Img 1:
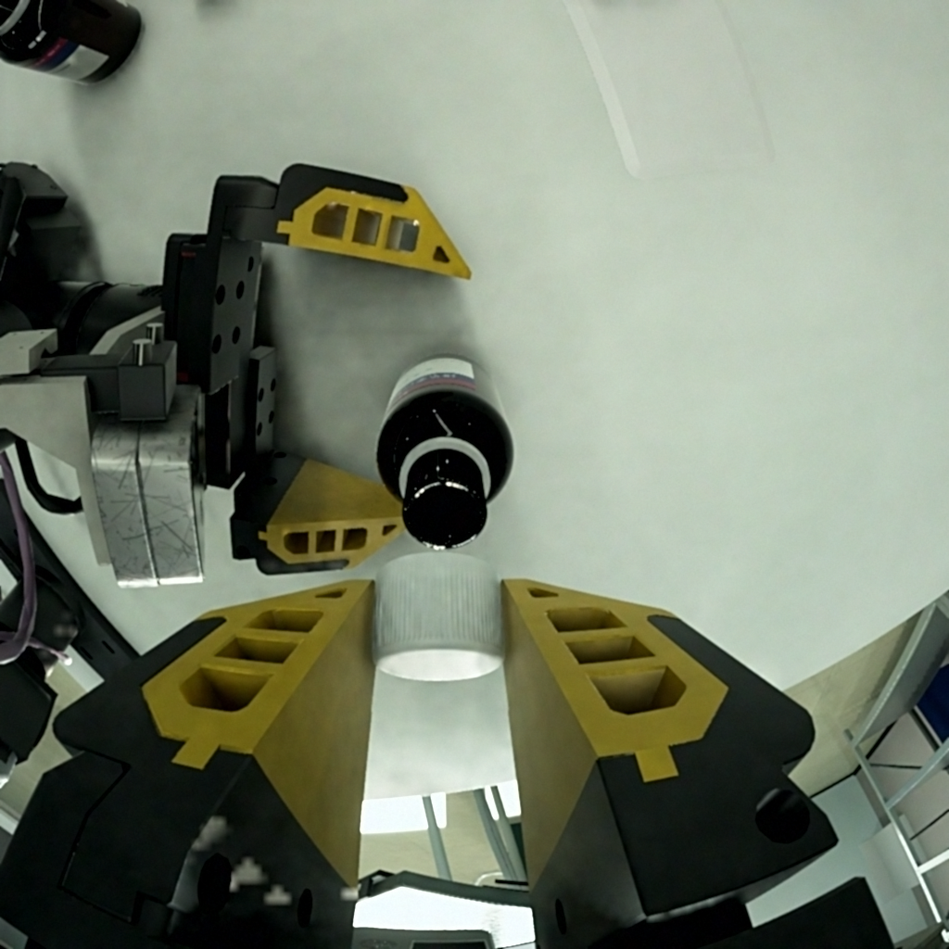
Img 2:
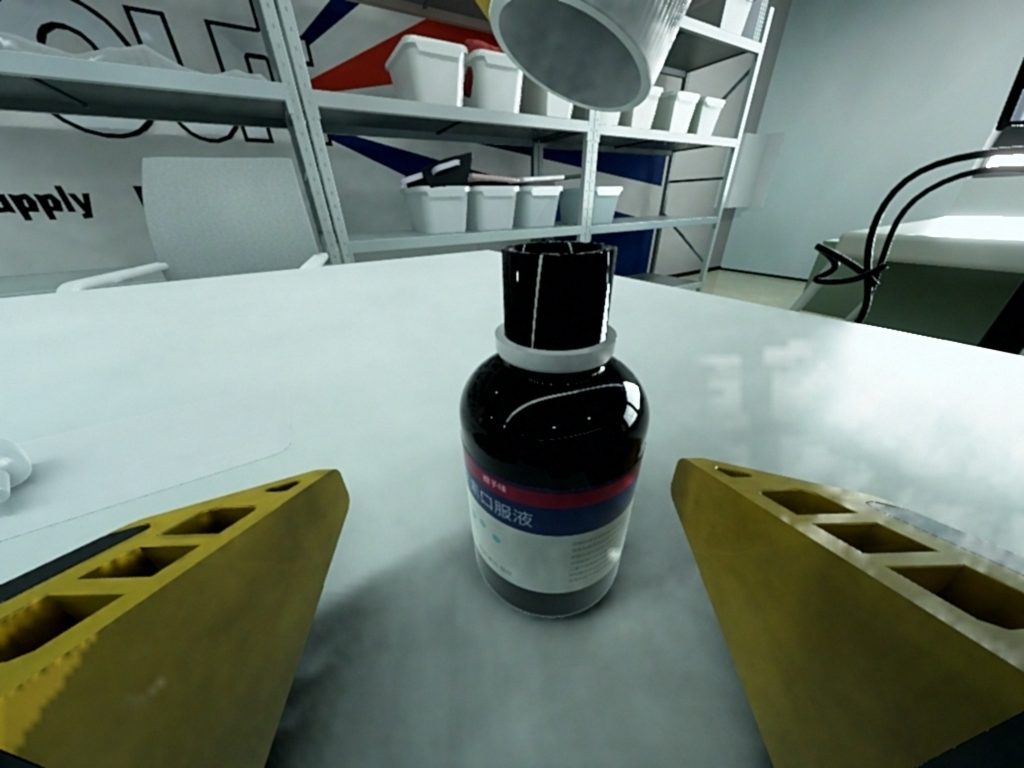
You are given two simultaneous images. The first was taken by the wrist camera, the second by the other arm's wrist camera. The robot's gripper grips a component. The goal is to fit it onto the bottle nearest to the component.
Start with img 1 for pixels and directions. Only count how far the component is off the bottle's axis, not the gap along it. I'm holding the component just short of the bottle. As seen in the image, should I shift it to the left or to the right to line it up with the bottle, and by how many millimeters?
To the right, 2 mm

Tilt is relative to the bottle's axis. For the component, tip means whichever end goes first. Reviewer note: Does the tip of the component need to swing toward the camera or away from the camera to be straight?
The tip needs to swing 23.9° away from the camera.

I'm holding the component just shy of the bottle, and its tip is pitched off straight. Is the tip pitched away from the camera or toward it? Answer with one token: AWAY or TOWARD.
TOWARD

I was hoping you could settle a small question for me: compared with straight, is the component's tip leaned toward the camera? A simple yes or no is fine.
Yes
